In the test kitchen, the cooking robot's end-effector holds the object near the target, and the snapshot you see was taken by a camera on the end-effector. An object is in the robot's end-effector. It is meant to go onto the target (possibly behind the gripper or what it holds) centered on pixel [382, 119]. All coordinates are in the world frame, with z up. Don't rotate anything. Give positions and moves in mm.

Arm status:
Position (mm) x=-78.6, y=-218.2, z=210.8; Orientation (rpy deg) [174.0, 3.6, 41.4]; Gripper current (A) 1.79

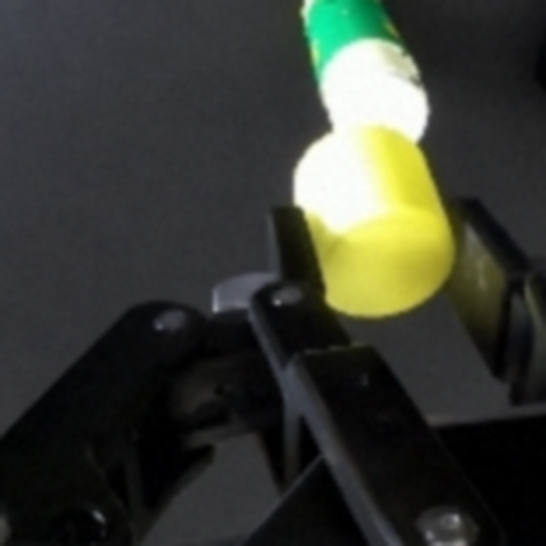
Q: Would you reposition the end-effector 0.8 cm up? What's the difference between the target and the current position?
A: x=0.0, y=0.0, z=8.0
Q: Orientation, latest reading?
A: [174.0, 3.6, 41.4]
